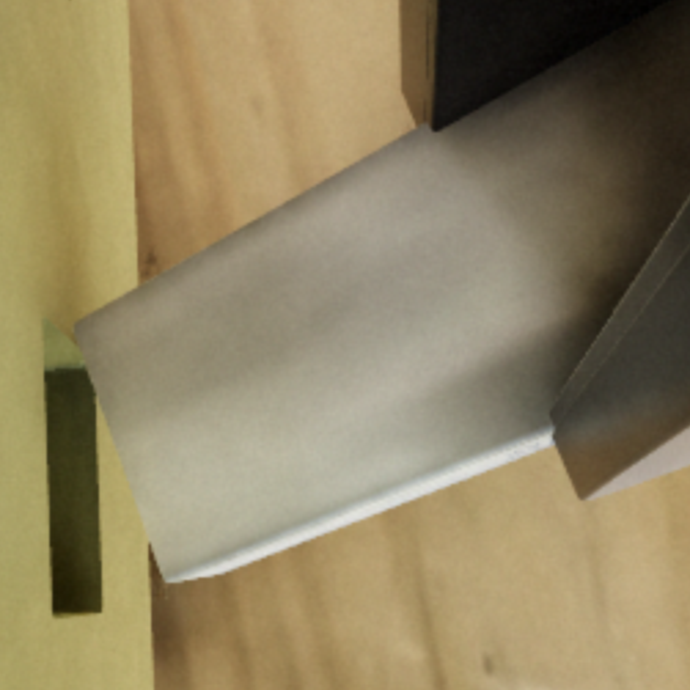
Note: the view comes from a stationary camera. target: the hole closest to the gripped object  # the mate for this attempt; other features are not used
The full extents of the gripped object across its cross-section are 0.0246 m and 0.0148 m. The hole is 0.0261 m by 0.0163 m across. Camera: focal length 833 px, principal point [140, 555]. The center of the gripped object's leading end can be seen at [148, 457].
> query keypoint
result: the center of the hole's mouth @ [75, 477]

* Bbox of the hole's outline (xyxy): [42, 313, 103, 619]
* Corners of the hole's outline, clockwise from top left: [42, 313], [94, 362], [103, 612], [52, 619]
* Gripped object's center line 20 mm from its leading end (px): [349, 363]
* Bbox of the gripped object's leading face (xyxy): [67, 323, 219, 585]
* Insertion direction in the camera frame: [-0.97, 0.05, 0.22]
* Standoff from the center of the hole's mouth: 7 mm
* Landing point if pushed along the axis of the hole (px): [79, 462]
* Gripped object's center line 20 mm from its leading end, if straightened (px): [368, 441]

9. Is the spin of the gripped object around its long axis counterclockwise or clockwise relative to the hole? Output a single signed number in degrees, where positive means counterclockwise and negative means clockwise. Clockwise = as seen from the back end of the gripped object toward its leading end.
2

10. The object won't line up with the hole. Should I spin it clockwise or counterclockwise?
Spin it 2° clockwise.

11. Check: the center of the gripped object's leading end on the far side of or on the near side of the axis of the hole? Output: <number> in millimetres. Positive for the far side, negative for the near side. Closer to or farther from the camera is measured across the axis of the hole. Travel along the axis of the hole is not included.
2

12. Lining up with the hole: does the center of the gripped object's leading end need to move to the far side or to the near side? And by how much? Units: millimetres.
2 mm to the near side

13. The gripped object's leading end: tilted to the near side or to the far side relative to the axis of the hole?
Far side

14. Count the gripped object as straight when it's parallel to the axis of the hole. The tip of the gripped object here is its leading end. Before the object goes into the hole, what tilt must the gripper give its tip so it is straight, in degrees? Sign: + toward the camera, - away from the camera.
+10°

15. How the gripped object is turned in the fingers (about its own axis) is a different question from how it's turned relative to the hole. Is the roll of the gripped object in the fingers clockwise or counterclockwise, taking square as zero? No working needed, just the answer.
Counterclockwise

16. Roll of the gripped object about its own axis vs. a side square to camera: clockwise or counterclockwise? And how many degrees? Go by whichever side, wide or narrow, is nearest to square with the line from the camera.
13° clockwise
